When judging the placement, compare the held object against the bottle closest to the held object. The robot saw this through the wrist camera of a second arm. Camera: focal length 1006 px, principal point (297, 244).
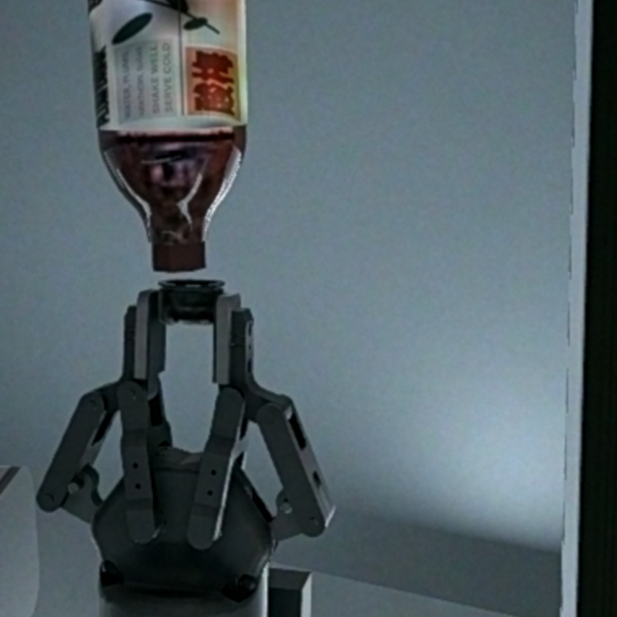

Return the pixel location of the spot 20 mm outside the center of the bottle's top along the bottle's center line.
(181, 313)
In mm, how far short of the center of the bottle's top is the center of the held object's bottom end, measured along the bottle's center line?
9.4 mm
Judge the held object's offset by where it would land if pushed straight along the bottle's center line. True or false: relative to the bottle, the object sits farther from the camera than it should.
True
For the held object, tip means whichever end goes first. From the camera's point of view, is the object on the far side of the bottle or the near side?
The far side
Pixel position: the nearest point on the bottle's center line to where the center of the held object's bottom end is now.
(180, 289)
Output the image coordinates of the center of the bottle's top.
(179, 267)
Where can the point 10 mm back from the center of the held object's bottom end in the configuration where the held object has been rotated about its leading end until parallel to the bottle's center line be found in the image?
(192, 303)
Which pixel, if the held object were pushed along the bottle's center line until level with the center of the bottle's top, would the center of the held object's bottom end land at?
(190, 261)
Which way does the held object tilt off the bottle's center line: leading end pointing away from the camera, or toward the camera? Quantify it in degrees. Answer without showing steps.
6 degrees away
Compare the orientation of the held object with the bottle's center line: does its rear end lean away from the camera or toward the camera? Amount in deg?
6 degrees toward
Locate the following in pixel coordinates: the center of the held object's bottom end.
(191, 282)
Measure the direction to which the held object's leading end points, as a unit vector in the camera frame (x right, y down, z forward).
[0.02, -1.00, -0.07]
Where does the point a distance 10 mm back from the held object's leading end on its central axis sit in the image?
(191, 304)
